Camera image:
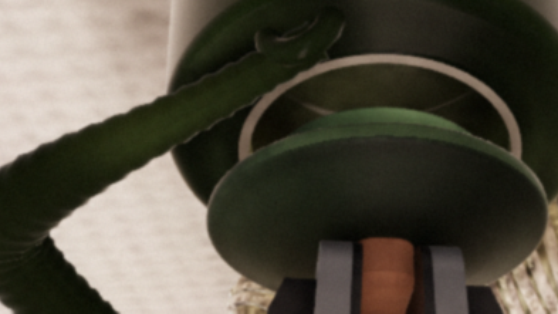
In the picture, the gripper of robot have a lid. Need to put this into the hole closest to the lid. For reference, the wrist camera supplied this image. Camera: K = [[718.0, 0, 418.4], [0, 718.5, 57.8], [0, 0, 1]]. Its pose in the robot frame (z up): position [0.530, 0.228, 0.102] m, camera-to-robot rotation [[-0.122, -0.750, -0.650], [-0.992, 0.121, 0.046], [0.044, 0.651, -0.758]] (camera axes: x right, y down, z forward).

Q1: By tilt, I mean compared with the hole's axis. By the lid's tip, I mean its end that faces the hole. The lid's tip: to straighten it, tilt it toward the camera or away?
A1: Away, by 7°.
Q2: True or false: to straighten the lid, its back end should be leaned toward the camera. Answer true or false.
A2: true
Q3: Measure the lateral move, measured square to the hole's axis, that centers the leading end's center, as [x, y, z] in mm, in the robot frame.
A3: [-2.8, 0.0, 0.0]
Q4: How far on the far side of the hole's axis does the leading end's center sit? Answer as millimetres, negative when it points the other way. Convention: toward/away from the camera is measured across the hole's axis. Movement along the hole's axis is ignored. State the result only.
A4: -2.8
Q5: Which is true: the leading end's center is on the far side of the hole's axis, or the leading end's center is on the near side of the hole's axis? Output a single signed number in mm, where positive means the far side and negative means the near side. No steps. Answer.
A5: -2.8
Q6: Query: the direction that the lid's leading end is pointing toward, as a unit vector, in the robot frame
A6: [0.12, -0.01, -0.99]
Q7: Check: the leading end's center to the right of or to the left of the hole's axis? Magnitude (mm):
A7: 0.4 mm left
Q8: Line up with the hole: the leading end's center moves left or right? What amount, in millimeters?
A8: 0.4 mm right
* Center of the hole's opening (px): [381, 161]
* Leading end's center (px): [379, 174]
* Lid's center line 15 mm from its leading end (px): [380, 245]
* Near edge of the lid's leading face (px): [379, 105]
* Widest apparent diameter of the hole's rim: 260 px
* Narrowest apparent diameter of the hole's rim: 173 px
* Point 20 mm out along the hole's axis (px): [382, 246]
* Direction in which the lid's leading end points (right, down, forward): [-0.05, -0.74, 0.67]
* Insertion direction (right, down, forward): [-0.04, -0.65, 0.76]
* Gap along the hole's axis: 5.6 mm
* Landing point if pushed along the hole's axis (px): [379, 152]
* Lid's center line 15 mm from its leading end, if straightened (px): [379, 239]
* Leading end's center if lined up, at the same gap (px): [381, 183]
